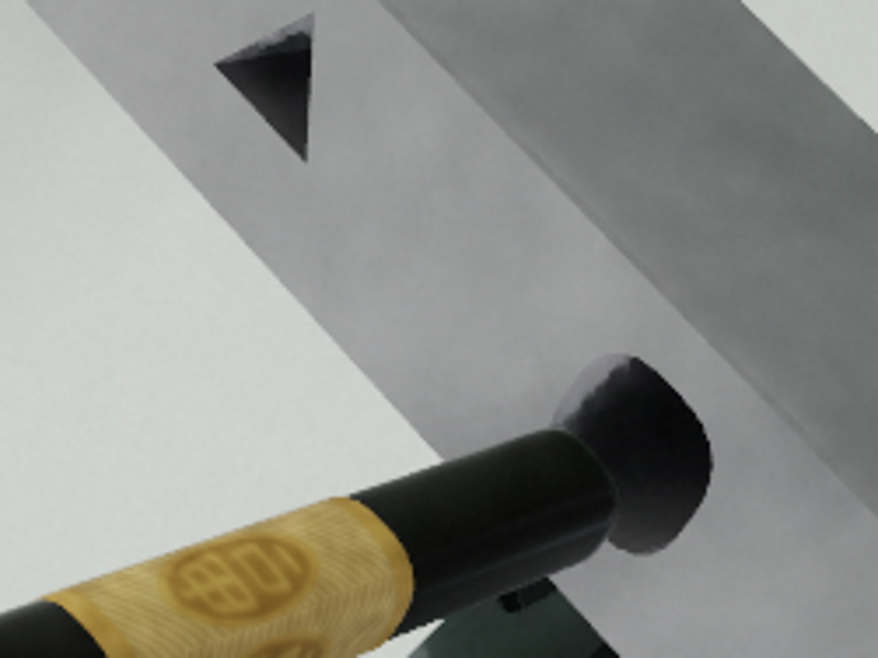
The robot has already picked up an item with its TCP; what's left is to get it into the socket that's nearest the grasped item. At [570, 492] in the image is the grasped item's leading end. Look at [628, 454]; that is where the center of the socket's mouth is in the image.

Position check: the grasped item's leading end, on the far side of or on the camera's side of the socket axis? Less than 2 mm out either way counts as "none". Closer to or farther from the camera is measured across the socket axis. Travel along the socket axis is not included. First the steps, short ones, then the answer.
Leading end at [570, 492], socket at [628, 454]
Gap along the axis ≈ 8.7 mm
Pushed straight in, it lands at [669, 458]
Its miss has a component of 37.5 px towards the camera
Scale that way ≈ 14.35 px/mm
Offset = 37.5 / 14.35 = 2.6 mm
Final answer: camera's side
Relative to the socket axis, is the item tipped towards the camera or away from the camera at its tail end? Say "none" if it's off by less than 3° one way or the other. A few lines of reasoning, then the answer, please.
If it were straight, the item would be seen about 40° from end-on
It's seen about 40° from end-on
Its tail end leans 40 - 40 = 0°
Final answer: none
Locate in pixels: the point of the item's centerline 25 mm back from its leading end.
[244, 614]
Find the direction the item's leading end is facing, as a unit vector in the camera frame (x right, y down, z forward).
[0.62, -0.22, 0.75]
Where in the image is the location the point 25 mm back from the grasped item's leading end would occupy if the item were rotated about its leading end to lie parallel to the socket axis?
[238, 608]
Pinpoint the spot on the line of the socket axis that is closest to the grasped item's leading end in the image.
[529, 488]
